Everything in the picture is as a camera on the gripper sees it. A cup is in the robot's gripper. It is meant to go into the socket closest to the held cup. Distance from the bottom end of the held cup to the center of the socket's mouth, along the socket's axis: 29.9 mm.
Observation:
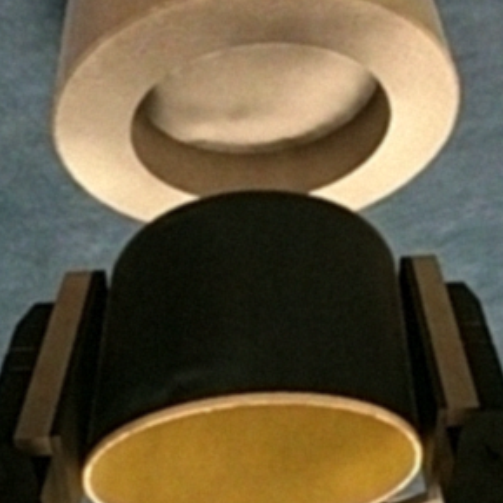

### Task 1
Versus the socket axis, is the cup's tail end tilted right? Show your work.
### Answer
Leading end at [256, 261]
30 mm back along its center line: [256, 408]
If it were straight, that would be at [267, 412]
The difference has a component of 10.1 px left
At about 5.6 px/mm, that's 10.1 / 5.6 = 1.8 mm
Its tail end leans asin(1.8 / 30) = 3° that way, so its leading end points right
Final answer: No

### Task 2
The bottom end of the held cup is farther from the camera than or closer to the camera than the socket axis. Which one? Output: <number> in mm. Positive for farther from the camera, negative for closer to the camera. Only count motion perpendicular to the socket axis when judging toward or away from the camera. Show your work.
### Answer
Leading end at [256, 261], socket at [264, 131]
Gap along the axis ≈ 29.9 mm
Pushed straight in, it lands at [248, 144]
Its miss has a component of 10.8 px farther from the camera
Scale that way ≈ 2.57 px/mm
Offset = 10.8 / 2.57 = 4.2 mm
Final answer: 4.2

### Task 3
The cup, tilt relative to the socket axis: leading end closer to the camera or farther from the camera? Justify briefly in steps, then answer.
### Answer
Leading end at [256, 261]
30 mm back along its center line: [256, 408]
If it were straight, that would be at [267, 412]
The difference has a component of 4.6 px closer to the camera
At about 1.97 px/mm, that's 4.6 / 1.97 = 2.3 mm
Its tail end leans asin(2.3 / 30) = 4° that way, so its leading end points farther from the camera
Final answer: Farther

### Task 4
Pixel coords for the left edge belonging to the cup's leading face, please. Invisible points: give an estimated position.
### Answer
[127, 270]

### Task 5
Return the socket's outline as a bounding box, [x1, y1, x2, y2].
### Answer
[129, 43, 391, 202]

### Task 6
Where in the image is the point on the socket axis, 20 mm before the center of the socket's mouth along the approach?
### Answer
[270, 207]

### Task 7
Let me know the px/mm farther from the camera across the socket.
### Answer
2.6

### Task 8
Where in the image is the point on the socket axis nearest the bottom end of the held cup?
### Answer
[274, 249]
